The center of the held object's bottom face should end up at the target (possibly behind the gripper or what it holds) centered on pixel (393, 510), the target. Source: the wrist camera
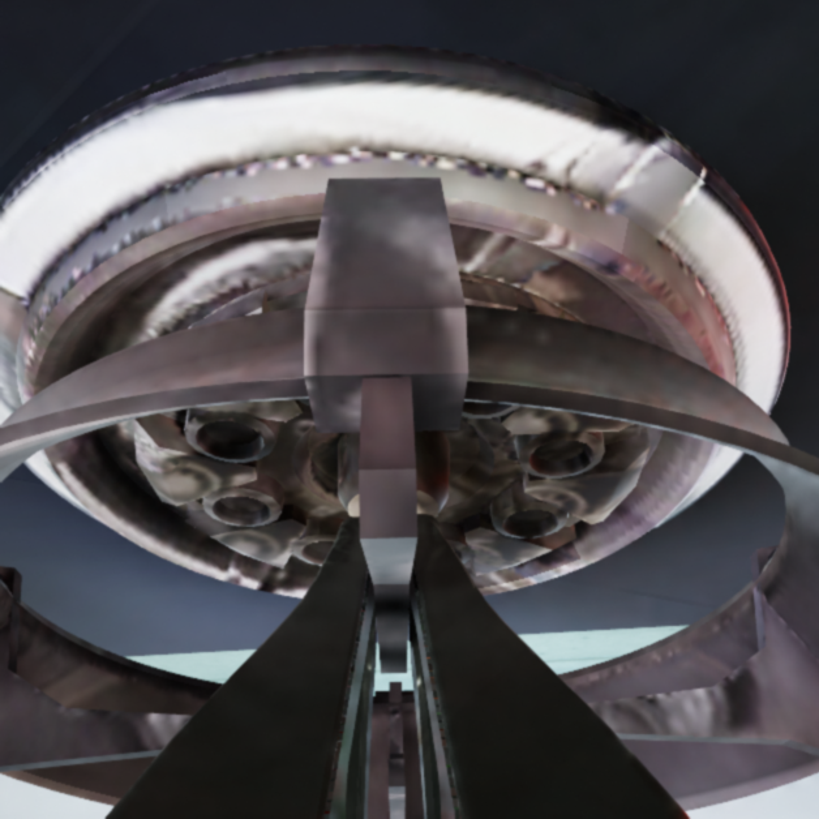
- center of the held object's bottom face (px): (392, 555)
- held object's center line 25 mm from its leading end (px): (394, 644)
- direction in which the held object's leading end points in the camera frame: [-0.04, -0.78, 0.63]
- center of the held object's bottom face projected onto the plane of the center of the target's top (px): (393, 517)
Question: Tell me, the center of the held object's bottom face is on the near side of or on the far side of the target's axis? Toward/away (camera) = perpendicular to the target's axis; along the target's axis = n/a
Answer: far side
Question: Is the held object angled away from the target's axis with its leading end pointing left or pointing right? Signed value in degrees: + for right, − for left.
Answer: -2
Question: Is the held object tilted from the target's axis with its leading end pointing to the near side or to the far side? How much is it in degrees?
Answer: 1° to the far side
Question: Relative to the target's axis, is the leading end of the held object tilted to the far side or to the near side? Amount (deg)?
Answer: 1° to the far side
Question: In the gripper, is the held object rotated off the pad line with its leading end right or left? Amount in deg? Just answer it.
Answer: 0°
